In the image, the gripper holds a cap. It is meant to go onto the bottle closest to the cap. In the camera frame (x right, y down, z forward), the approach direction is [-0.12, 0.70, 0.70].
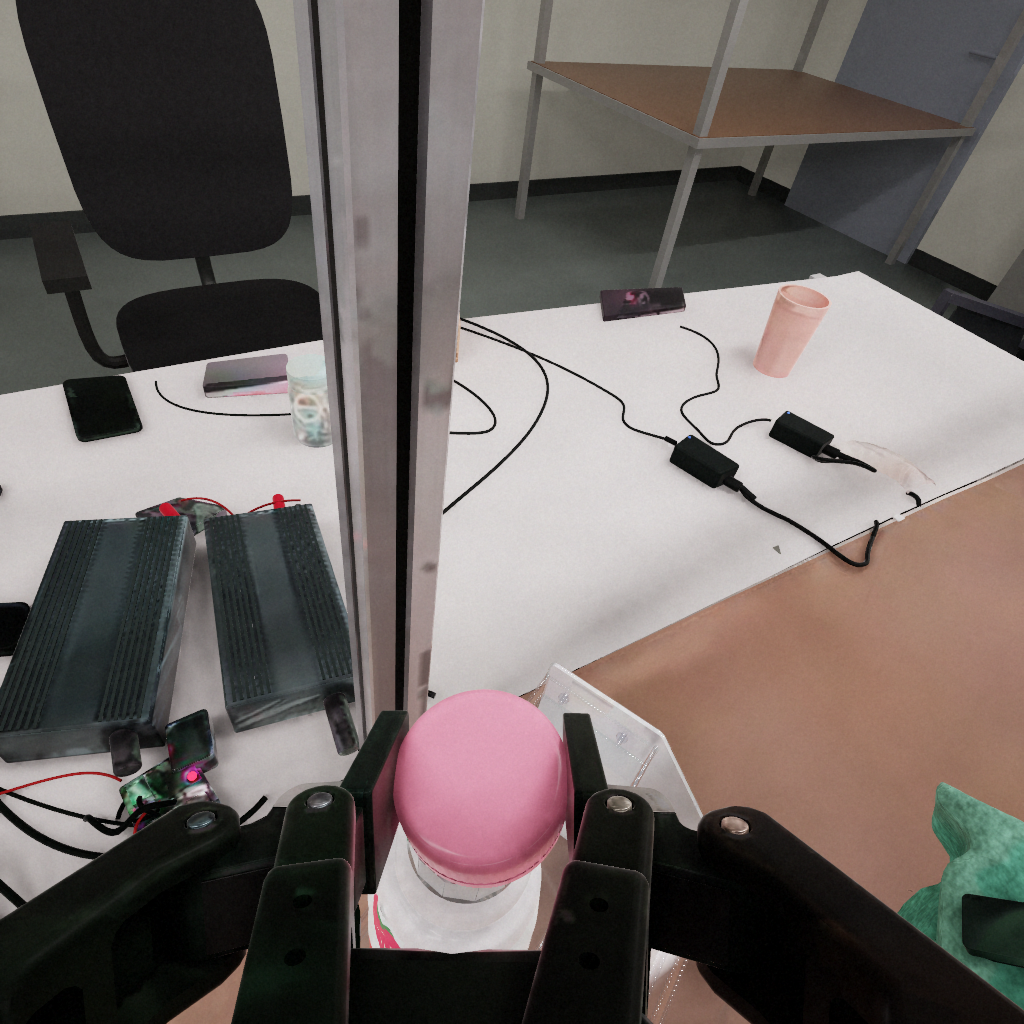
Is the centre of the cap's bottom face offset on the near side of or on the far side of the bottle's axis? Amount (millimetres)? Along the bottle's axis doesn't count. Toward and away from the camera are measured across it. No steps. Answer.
Near side, 4.0 mm

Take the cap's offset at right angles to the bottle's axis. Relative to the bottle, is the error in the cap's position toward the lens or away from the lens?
Toward the lens

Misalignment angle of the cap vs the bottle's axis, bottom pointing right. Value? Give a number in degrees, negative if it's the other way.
6.7

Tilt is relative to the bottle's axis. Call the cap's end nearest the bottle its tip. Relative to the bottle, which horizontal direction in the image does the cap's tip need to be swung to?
Left

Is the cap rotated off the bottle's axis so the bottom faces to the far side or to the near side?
Far side

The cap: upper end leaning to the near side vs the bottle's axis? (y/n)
Yes

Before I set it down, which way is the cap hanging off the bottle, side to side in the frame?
Right

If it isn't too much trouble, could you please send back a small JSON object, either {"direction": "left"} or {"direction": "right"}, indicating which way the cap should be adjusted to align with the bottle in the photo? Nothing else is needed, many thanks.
{"direction": "left"}

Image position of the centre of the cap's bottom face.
(484, 792)

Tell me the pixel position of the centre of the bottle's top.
(471, 817)

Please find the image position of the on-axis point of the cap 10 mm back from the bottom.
(482, 779)

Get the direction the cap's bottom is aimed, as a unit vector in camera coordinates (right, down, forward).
[0.01, 0.64, 0.77]

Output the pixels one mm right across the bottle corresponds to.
3.6

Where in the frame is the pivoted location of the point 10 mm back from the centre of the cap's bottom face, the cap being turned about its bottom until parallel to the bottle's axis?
(488, 775)

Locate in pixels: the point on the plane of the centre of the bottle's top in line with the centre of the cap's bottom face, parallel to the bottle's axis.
(474, 834)
